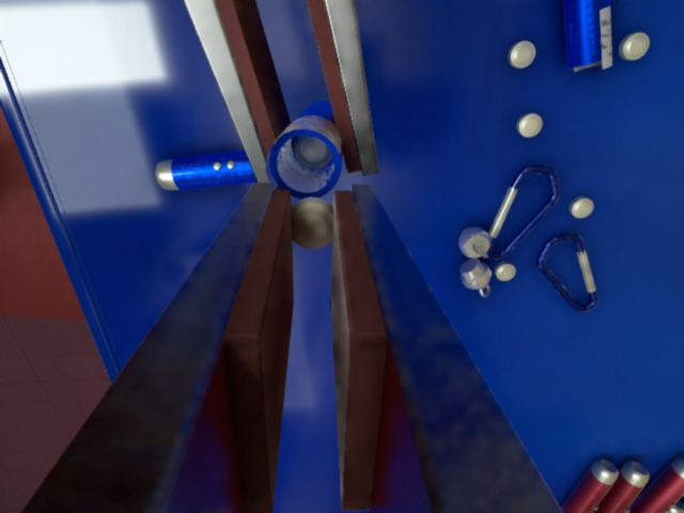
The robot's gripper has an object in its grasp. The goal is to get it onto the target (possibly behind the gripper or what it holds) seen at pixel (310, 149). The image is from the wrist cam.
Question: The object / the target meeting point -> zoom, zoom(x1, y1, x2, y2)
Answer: zoom(200, 50, 430, 280)
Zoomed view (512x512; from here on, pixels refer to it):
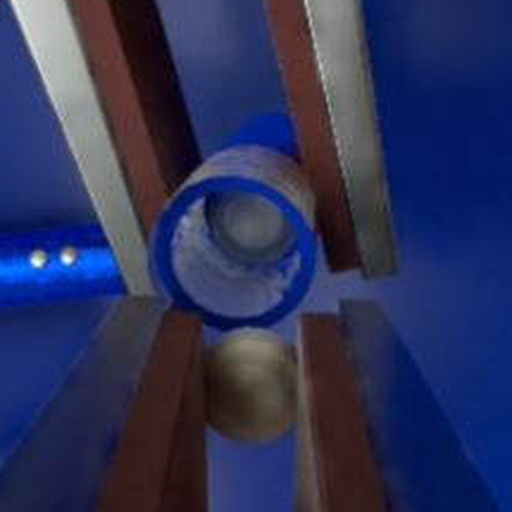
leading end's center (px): [251, 379]
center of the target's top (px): [247, 220]
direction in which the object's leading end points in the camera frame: [-0.04, -0.44, 0.90]
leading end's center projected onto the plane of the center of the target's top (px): [269, 317]

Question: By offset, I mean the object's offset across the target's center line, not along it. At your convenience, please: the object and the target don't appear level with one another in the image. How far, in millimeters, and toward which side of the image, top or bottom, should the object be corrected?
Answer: Toward the top, 9 mm

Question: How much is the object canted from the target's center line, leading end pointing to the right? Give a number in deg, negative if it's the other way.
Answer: -4.5

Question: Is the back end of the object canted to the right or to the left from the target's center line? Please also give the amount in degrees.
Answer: right, 4.5°
